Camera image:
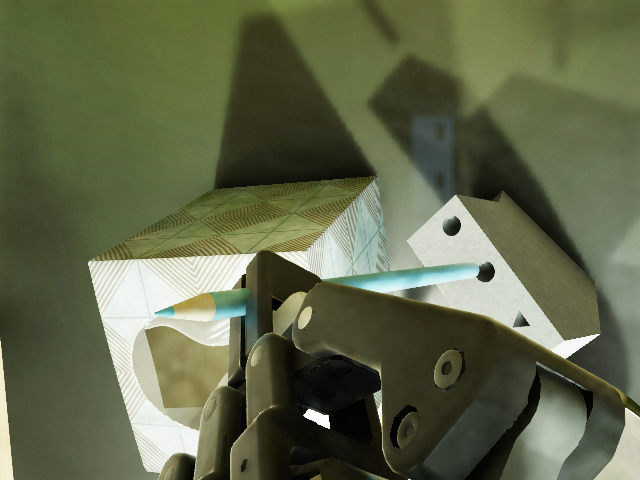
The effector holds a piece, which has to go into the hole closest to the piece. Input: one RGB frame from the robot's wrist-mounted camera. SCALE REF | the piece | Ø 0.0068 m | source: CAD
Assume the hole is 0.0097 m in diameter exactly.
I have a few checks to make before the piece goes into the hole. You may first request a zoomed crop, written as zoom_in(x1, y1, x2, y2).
zoom_in(410, 220, 520, 330)
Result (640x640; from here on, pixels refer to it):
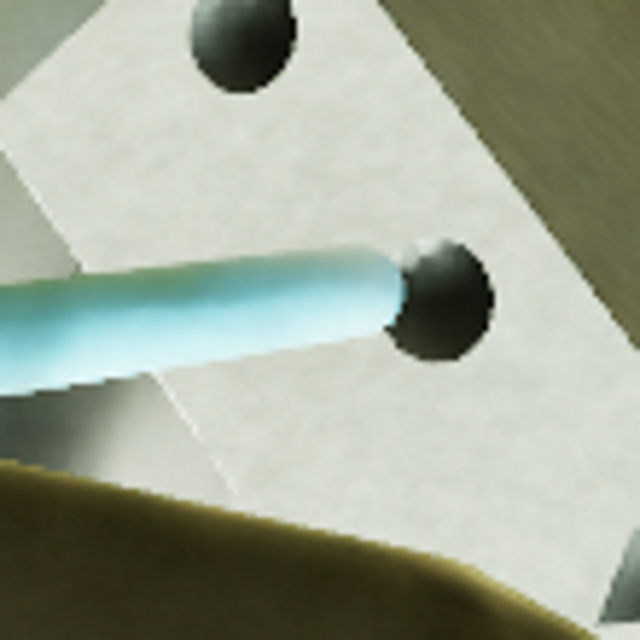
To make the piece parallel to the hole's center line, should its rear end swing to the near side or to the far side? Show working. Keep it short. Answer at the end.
If it were straight, the piece would be seen about 27° from end-on
It's seen about 23° from end-on
Its rear end leans 27 - 23 = 4° to the near side, so its leading end points to the far side
Answer: Far side
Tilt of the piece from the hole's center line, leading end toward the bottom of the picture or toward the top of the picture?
Up
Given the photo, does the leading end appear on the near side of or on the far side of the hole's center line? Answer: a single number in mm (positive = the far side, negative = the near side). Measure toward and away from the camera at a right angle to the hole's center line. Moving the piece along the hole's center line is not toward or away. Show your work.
Leading end at (364, 288), hole at (435, 300)
Gap along the axis ≈ 15.8 mm
Pushed straight in, it lands at (460, 290)
Its miss has a component of 25.1 px to the near side
Scale that way ≈ 12.17 px/mm
Offset = 25.1 / 12.17 = 2.1 mm
Answer: -2.1
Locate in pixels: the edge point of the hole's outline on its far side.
(377, 299)
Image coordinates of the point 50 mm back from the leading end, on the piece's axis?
(45, 333)
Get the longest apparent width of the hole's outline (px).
126 px
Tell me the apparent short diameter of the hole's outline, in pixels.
116 px
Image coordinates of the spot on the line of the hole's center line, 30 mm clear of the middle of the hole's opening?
(244, 298)
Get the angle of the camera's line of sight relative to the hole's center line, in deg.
26°
